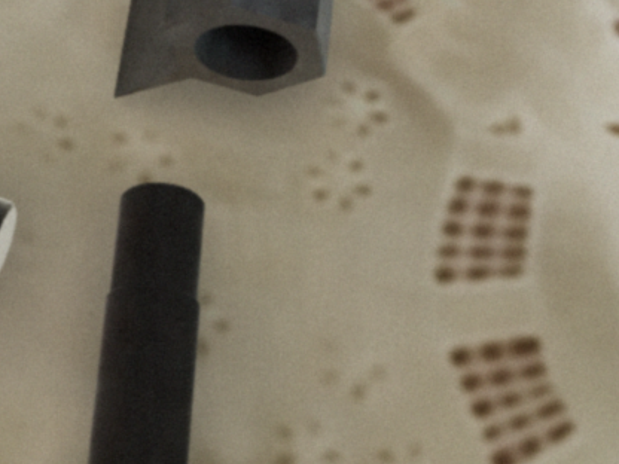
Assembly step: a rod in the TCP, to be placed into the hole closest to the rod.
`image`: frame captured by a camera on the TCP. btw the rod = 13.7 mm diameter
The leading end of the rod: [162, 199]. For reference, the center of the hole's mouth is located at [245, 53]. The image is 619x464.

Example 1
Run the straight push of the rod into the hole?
No. Tilt the rod's tail end 3° left, pivoting on its leading end. Move the rod 9.2 mm right and 4.7 mm towards the camera. Then push it straight in.

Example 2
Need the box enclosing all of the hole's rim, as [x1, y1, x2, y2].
[193, 25, 297, 80]

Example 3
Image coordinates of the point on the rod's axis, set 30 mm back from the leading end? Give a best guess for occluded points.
[144, 392]

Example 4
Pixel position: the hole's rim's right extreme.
[297, 61]

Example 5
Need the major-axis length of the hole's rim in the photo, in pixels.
104 px

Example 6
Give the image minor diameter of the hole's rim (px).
54 px

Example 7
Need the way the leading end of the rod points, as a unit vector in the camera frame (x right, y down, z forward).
[0.09, -0.92, 0.39]

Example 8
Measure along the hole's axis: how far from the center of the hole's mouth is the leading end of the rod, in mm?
24.2 mm

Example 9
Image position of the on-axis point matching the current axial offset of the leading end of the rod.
[226, 195]

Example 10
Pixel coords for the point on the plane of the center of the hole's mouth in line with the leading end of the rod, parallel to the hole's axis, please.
[184, 60]

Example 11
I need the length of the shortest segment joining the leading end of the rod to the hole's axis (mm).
10.4 mm
